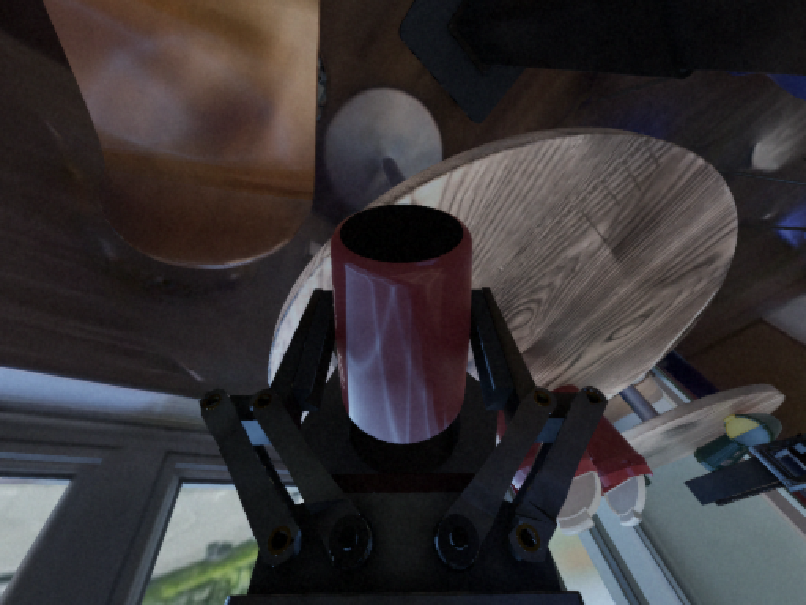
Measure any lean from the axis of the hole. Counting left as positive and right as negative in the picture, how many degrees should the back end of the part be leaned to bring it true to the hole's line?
-3°

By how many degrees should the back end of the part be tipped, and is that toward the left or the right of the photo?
3°, toward the right.

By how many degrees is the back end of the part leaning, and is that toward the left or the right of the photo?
3°, toward the left.

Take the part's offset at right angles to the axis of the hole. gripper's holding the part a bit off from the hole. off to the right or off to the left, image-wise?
to the left

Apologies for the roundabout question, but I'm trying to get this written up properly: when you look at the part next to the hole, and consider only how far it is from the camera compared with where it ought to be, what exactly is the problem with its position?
It's too far from the camera
